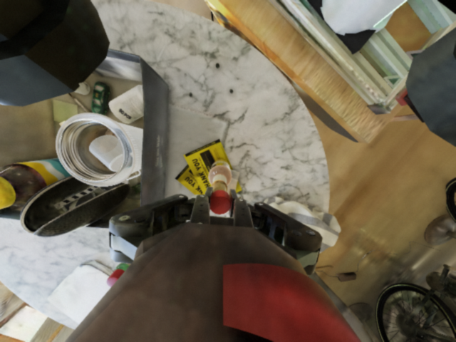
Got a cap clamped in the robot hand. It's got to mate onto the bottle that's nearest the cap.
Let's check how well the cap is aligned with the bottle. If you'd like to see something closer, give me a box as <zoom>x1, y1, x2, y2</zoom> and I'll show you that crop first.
<zoom>160, 140, 260, 240</zoom>
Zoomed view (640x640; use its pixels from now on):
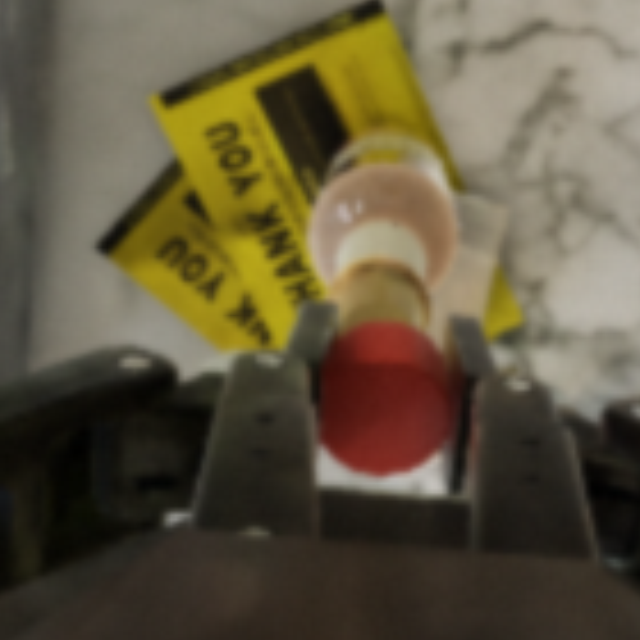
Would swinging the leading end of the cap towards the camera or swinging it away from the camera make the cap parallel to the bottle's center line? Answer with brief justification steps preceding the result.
Leading end at (384, 375)
10 mm back along its center line: (383, 405)
If it were straight, that would be at (383, 399)
The difference has a component of 6.9 px away from the camera
At about 5.18 px/mm, that's 6.9 / 5.18 = 1.3 mm
Its back end leans asin(1.3 / 10) = 7° that way, so its leading end points towards the camera
Final answer: away
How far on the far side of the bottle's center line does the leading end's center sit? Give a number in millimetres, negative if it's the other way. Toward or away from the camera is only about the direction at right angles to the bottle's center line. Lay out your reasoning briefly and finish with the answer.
Leading end at (384, 375), bottle at (376, 338)
Gap along the axis ≈ 35.4 mm
Pushed straight on, it lands at (386, 310)
Its miss has a component of 29.0 px towards the camera
Scale that way ≈ 4.11 px/mm
Offset = 29.0 / 4.11 = 7.1 mm
Final answer: -7.1
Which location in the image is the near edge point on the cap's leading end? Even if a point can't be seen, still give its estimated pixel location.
(387, 319)
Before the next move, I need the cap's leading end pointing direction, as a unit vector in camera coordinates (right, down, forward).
[-0.03, -0.35, 0.93]
